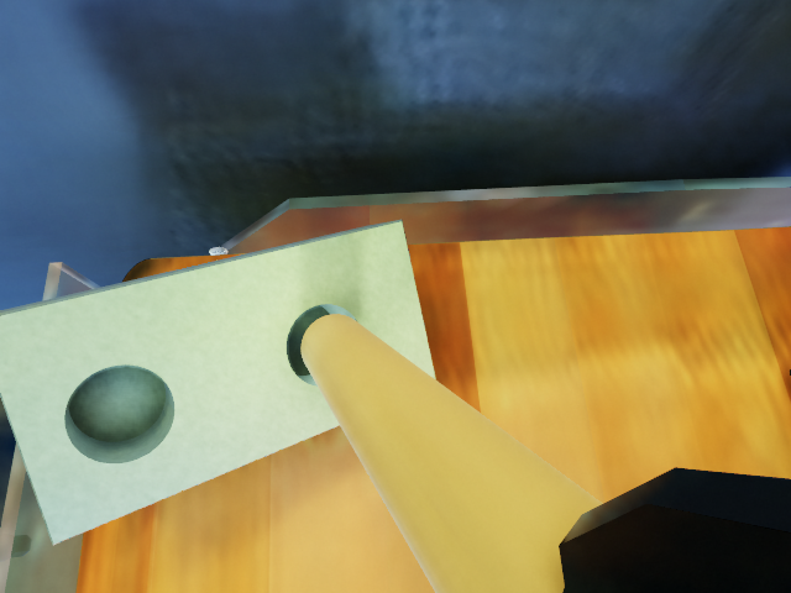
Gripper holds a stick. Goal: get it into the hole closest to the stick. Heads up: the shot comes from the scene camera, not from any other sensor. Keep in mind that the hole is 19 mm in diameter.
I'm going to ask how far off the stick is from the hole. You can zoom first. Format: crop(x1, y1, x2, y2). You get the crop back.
crop(240, 250, 540, 550)
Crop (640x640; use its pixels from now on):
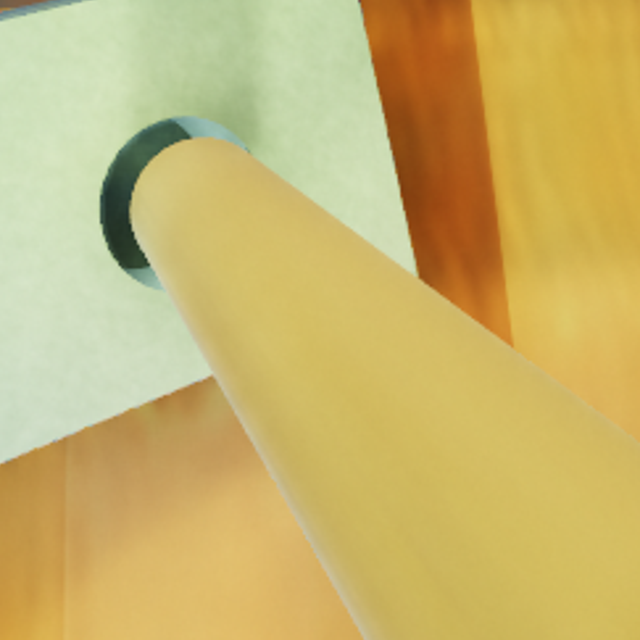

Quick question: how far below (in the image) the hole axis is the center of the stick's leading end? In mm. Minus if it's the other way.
-0.3

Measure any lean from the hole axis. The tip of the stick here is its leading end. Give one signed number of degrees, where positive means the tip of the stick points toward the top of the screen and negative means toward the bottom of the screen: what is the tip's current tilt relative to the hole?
9.3

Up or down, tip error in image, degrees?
Up 9.3°

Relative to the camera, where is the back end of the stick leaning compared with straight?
Toward the camera

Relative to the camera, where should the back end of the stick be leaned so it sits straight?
Away from the camera

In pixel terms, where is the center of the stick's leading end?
(201, 206)

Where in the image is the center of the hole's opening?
(184, 204)

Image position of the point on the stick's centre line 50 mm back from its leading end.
(351, 382)

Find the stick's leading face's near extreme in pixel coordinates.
(134, 184)

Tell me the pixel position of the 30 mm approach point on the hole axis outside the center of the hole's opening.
(317, 244)

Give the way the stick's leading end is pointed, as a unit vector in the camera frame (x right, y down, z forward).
[-0.30, -0.14, 0.94]

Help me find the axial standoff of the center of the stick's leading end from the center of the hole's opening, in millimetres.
3.6 mm

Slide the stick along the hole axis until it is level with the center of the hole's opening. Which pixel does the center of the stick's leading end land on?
(188, 202)

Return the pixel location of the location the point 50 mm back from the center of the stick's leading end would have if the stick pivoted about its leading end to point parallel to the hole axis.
(491, 291)
